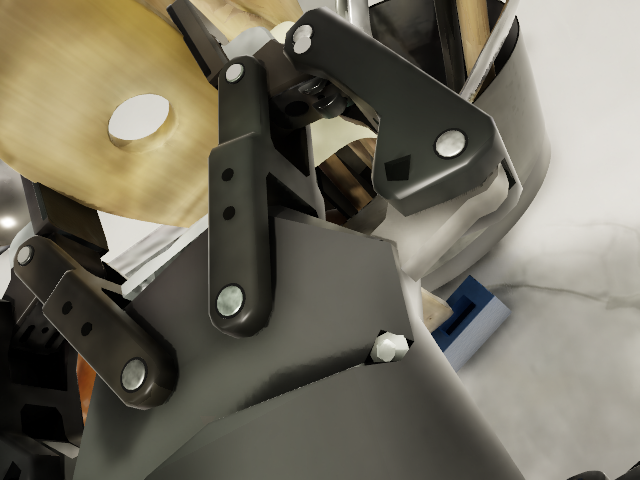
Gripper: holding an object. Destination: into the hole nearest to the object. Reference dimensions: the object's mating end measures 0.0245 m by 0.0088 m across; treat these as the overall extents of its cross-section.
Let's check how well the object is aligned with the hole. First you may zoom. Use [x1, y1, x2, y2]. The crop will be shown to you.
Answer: [390, 260, 510, 380]
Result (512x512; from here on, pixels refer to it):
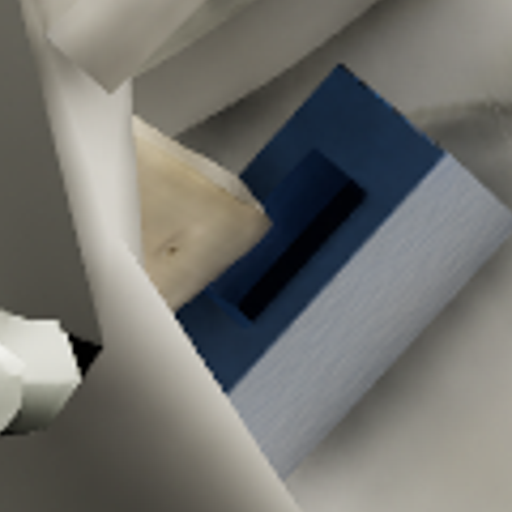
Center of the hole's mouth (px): [279, 237]
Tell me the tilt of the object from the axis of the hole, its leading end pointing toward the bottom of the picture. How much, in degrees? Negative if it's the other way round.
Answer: 0
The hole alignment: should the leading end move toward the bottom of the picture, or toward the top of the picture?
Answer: Up
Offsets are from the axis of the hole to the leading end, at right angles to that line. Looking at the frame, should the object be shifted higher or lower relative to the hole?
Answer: Higher
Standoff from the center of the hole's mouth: 3 mm
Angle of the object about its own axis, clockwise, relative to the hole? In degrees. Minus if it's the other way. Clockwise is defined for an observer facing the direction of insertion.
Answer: 9
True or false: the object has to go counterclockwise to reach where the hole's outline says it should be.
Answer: True.
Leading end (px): [200, 257]
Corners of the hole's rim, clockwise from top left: [313, 145], [369, 194], [245, 331], [192, 280]
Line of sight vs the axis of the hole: 22°
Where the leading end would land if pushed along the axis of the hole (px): [208, 262]
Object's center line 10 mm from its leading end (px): [176, 242]
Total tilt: 0°
